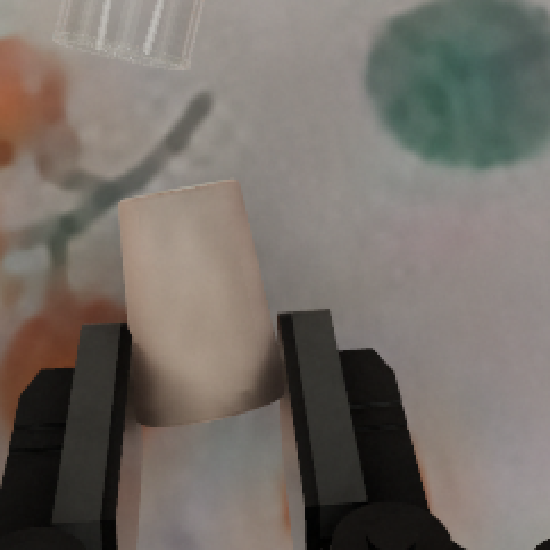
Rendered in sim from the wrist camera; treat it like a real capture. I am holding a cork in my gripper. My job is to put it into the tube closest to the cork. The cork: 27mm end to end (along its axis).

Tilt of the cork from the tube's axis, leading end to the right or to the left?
Left
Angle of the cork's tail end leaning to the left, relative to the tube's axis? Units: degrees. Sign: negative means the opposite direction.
-22
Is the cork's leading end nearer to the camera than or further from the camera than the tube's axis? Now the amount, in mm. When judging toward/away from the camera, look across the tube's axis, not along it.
Unclear from this view: somewhere between 20.0 mm nearer and 2.0 mm further. I'd look again from closer, or from another side.
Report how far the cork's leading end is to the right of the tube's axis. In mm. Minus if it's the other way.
11.6
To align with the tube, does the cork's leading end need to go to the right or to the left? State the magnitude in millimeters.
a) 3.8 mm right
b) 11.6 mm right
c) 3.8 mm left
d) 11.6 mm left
d
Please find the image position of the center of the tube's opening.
(120, 56)
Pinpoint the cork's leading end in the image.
(178, 189)
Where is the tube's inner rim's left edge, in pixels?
(59, 42)
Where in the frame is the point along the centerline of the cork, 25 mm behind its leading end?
(210, 391)
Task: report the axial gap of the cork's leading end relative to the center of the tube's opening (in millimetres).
15.7 mm
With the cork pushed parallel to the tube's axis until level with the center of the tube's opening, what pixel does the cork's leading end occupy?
(204, 69)
